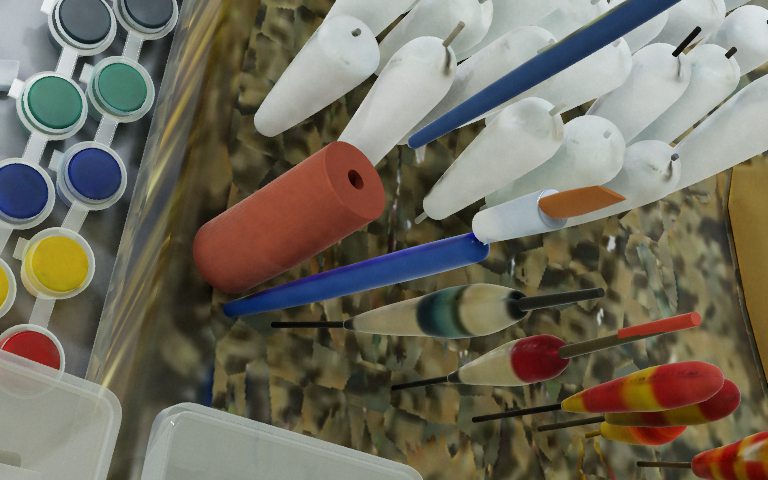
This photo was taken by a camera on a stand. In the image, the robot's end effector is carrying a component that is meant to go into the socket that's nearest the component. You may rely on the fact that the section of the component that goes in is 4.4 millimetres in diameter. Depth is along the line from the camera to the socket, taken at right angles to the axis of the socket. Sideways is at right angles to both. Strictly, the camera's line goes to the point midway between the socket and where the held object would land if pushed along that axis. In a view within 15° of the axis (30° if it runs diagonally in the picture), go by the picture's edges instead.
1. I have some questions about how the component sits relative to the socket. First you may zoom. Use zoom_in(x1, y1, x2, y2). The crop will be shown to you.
zoom_in(290, 0, 520, 230)
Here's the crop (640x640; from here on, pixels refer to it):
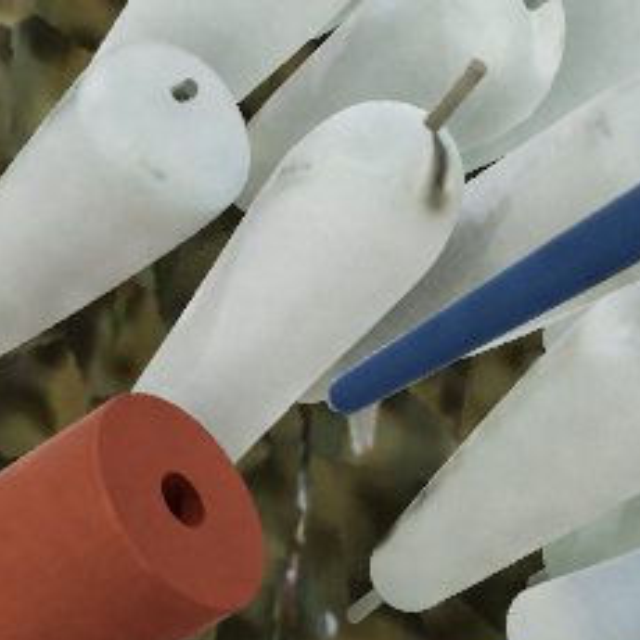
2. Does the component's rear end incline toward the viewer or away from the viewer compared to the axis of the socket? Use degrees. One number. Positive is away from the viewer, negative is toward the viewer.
-5
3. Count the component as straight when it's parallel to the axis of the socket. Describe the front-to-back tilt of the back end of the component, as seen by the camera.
Leaning toward the camera
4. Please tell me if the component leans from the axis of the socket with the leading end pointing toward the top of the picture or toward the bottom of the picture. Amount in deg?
1 degree up
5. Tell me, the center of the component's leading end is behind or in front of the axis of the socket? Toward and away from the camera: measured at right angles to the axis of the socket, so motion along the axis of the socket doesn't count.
in front
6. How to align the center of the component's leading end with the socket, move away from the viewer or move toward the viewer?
away
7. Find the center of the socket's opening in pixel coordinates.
[183, 499]
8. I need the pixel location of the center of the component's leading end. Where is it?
[332, 403]
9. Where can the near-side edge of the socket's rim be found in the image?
[168, 508]
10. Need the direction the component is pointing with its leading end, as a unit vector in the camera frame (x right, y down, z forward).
[-0.70, 0.38, 0.61]
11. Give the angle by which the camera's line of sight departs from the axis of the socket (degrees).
58
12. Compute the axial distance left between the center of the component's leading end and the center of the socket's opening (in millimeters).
18.6
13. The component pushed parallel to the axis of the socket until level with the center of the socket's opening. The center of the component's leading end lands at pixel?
[168, 506]
